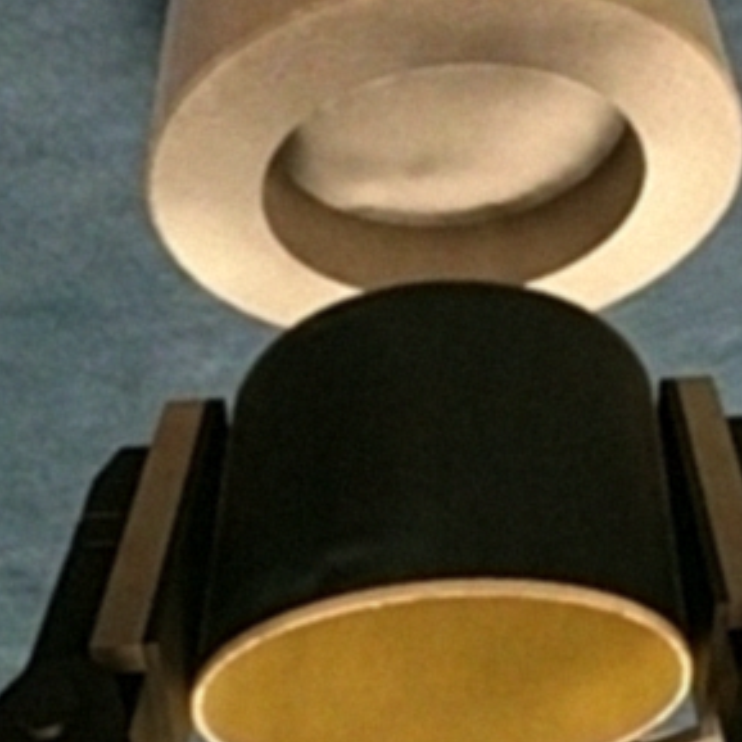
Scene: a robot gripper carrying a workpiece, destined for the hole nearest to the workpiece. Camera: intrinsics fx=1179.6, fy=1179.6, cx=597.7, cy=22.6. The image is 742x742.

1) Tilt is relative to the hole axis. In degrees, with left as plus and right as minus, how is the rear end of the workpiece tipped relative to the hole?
+3.5°
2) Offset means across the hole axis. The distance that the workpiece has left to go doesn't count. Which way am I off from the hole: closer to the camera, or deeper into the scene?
Deeper into the scene.
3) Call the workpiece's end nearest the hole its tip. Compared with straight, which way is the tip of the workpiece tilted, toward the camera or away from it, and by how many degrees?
Away from the camera, 4.5°
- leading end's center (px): [447, 385]
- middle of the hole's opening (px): [459, 194]
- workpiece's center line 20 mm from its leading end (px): [447, 523]
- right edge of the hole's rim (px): [646, 175]
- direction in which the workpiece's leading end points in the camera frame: [-0.10, -0.65, 0.75]
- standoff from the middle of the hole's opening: 29.9 mm
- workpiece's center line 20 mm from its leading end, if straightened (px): [457, 527]
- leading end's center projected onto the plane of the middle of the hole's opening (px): [435, 212]
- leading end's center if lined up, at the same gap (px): [474, 367]
